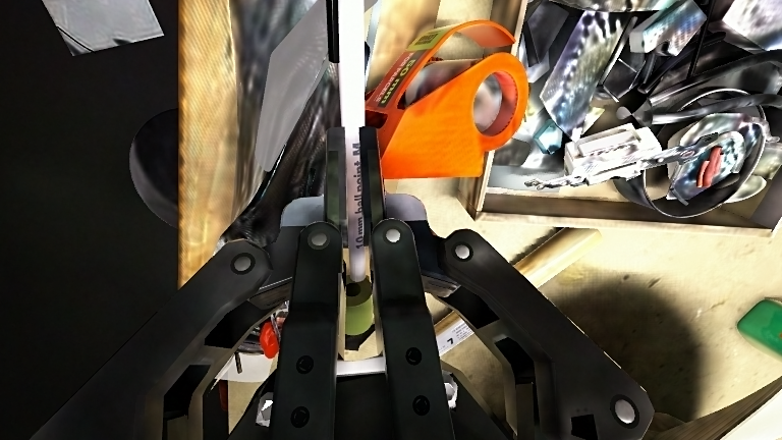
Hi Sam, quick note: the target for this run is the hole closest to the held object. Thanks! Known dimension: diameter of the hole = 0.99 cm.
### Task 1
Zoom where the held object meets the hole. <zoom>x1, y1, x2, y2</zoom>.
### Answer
<zoom>310, 220, 420, 330</zoom>
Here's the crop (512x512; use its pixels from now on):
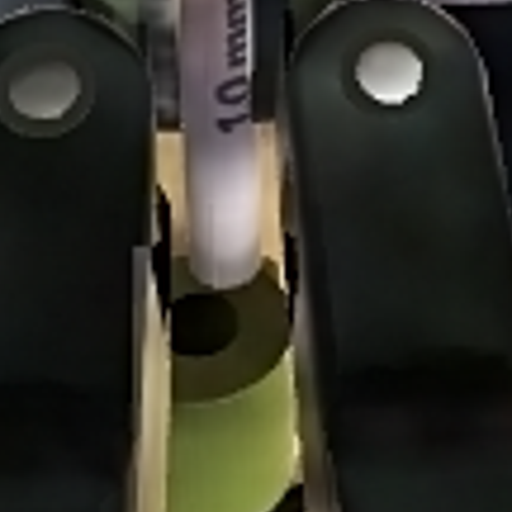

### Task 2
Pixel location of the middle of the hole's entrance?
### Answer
[199, 324]

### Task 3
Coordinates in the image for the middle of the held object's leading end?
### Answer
[225, 262]

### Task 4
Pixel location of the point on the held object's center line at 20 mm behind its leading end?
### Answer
[221, 134]

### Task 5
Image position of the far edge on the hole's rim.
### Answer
[197, 292]

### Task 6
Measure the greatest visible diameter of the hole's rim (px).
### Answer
83

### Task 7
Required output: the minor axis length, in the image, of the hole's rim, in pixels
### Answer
64

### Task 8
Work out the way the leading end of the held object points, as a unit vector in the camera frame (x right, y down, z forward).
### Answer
[-0.05, 0.78, 0.63]

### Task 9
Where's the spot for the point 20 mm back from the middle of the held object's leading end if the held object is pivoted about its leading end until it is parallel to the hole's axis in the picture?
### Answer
[218, 128]

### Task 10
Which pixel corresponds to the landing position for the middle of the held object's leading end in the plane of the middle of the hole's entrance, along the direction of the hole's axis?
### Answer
[229, 344]

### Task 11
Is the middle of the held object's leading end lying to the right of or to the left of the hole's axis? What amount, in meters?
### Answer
0.0035 m right

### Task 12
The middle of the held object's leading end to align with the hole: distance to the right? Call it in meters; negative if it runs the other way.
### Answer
-0.0035

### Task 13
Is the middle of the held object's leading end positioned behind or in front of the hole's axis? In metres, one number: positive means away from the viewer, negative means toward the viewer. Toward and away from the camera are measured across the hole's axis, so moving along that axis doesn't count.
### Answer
-0.0035

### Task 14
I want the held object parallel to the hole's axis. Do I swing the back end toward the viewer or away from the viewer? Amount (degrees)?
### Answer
2 degrees away

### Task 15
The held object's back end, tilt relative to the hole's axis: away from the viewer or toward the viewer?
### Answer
toward
